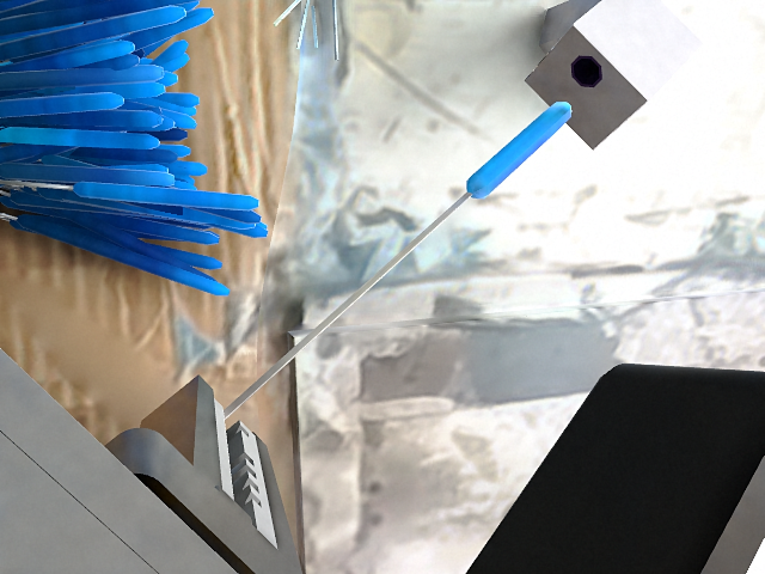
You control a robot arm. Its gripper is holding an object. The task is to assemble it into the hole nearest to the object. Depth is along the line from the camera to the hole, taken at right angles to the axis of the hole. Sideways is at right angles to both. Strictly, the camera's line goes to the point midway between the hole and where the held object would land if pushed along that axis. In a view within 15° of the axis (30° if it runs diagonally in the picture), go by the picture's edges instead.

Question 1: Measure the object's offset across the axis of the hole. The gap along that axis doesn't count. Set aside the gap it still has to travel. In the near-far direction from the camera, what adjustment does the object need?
Move it farther from the camera.
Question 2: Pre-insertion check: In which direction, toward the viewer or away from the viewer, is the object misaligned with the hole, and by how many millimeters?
Toward the viewer, 11 mm
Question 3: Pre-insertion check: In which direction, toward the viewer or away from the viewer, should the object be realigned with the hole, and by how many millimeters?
Away from the viewer, 11 mm
